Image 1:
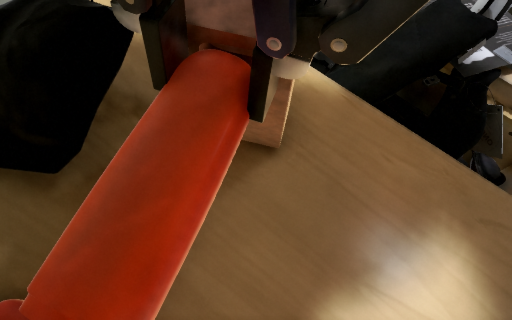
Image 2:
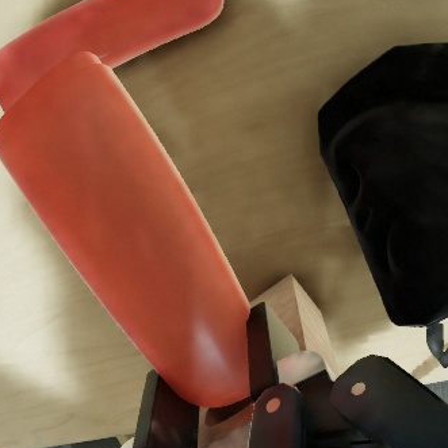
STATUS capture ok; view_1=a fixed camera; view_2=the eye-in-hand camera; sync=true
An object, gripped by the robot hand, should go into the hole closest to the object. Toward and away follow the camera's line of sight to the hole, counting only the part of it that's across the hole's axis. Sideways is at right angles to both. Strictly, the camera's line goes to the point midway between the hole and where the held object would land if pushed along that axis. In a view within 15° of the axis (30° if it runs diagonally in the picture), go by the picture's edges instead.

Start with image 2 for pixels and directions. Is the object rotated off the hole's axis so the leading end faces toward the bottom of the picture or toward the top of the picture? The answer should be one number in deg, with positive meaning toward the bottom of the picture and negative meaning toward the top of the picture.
11
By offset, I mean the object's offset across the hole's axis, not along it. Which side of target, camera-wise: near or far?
Near.
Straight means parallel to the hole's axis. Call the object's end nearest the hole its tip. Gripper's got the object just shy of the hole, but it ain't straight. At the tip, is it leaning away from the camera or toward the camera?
Away
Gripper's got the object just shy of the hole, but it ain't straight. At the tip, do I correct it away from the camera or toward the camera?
Toward
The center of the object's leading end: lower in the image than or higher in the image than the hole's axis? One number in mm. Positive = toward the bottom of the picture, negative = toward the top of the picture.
0.5
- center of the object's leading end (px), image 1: (232, 59)
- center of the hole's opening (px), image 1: (237, 60)
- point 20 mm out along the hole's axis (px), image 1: (224, 97)
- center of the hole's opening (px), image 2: (240, 395)
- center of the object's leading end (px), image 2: (238, 395)
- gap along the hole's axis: 2.4 mm
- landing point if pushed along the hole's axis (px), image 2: (243, 400)
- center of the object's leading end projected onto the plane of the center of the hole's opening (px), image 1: (233, 54)
